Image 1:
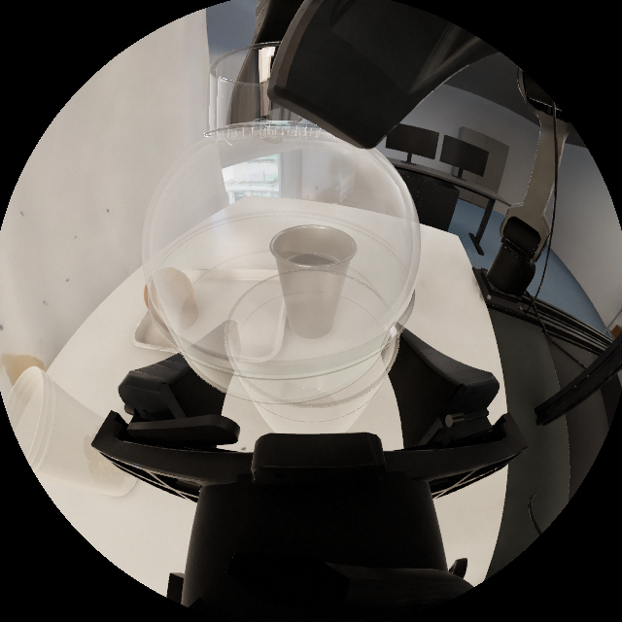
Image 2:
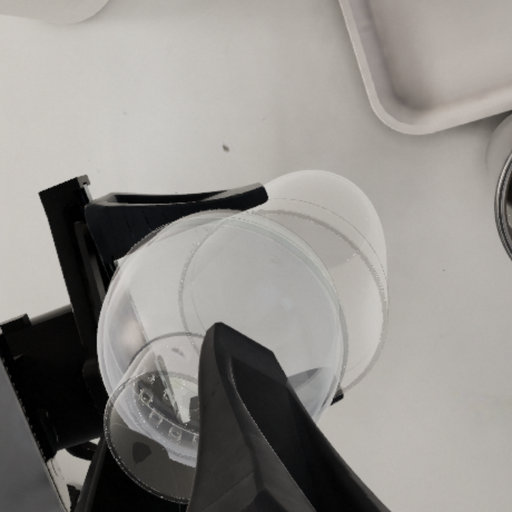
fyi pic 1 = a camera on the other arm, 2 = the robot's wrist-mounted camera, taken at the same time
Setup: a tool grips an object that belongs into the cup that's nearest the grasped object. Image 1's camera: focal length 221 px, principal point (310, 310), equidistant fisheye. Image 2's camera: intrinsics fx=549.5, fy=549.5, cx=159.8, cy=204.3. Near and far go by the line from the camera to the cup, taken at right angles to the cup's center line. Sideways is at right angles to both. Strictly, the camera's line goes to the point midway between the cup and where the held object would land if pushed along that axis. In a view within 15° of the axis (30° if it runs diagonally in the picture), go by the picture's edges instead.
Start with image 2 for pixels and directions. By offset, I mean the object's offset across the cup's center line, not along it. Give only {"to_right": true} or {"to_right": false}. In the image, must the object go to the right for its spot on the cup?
{"to_right": true}
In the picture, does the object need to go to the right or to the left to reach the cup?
It needs to go to the right.
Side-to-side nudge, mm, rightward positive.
15.8 mm
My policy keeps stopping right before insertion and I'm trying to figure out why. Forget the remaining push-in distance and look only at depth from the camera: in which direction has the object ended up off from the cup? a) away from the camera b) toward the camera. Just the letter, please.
b
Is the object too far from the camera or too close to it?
Too close to the camera, by 0.8 mm.
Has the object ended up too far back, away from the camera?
No
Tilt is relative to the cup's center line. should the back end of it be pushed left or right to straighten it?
left
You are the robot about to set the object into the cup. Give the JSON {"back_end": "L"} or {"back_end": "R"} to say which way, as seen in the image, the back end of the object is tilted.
{"back_end": "R"}
